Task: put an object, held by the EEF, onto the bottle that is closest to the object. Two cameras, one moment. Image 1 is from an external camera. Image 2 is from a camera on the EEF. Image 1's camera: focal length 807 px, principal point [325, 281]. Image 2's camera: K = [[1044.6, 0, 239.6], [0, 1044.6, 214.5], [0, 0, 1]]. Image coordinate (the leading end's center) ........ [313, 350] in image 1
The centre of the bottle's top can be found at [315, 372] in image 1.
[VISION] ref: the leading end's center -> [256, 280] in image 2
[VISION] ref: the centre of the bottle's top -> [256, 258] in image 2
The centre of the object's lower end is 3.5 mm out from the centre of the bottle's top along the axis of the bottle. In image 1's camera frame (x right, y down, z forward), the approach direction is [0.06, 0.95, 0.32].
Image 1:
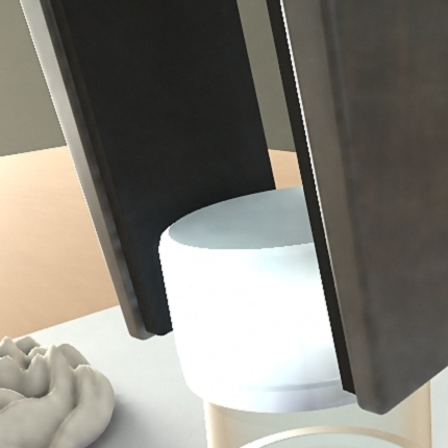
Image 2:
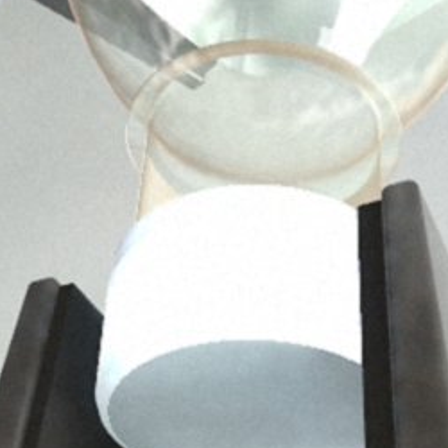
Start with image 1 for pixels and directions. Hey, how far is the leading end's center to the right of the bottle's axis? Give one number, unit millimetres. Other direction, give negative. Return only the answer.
0.0

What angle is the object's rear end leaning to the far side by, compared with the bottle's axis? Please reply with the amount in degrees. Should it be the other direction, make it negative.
0

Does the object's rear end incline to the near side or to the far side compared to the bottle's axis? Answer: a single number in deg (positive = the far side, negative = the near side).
0

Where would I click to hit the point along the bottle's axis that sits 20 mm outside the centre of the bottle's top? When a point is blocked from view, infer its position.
[306, 239]

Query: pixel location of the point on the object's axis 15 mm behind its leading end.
[299, 250]

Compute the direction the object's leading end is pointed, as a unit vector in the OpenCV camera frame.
[0.12, 0.94, 0.31]

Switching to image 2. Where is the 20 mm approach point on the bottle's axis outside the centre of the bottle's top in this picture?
[248, 395]

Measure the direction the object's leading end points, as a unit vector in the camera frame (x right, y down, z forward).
[0.03, -0.76, 0.65]

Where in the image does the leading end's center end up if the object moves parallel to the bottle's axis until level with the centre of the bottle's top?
[257, 259]

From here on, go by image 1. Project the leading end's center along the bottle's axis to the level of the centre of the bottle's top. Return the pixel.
[315, 372]
